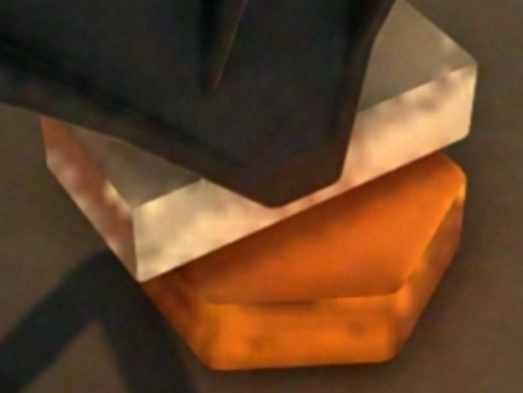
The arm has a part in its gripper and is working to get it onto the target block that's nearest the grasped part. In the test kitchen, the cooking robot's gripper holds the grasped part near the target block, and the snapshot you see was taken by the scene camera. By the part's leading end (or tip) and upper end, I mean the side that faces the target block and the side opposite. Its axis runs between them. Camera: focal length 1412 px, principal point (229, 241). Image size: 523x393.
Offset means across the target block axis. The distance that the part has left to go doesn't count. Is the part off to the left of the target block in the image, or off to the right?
It's off to the left.
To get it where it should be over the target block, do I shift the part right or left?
right
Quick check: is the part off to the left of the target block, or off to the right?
It's off to the left.
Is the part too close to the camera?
No.
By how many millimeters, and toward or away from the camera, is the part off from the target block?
3.6 mm away from the camera.
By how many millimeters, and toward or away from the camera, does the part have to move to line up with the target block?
3.6 mm toward the camera.
